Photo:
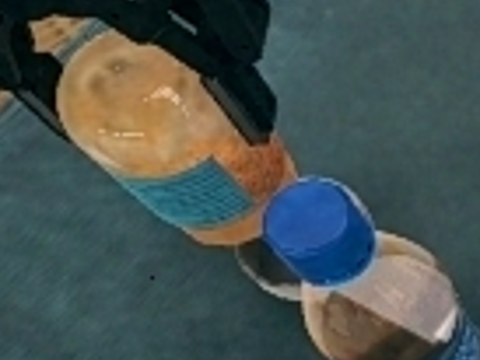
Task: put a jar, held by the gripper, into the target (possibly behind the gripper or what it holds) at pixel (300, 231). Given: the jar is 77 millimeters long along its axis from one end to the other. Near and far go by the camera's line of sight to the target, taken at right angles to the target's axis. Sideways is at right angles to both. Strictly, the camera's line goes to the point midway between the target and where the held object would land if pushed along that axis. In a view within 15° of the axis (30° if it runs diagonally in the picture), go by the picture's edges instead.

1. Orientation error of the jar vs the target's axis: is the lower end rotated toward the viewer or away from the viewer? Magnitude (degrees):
Toward, 1°
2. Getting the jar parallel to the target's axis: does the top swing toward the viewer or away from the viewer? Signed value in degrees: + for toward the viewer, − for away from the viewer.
1
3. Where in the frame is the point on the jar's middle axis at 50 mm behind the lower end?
(168, 119)
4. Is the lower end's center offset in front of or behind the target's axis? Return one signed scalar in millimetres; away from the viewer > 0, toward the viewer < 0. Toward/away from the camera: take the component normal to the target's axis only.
19.7
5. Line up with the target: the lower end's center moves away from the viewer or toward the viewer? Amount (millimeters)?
Toward, 19.7 mm
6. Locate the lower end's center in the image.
(236, 192)
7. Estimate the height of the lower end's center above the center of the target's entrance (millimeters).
24.4 mm
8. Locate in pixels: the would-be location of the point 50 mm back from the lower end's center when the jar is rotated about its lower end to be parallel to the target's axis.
(168, 120)
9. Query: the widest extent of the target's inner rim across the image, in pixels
124 px
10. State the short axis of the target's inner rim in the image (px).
98 px
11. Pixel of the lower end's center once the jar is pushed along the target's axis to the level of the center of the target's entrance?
(263, 220)
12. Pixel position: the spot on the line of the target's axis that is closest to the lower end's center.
(275, 203)
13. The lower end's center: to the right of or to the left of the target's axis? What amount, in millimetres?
Left, 10.6 mm
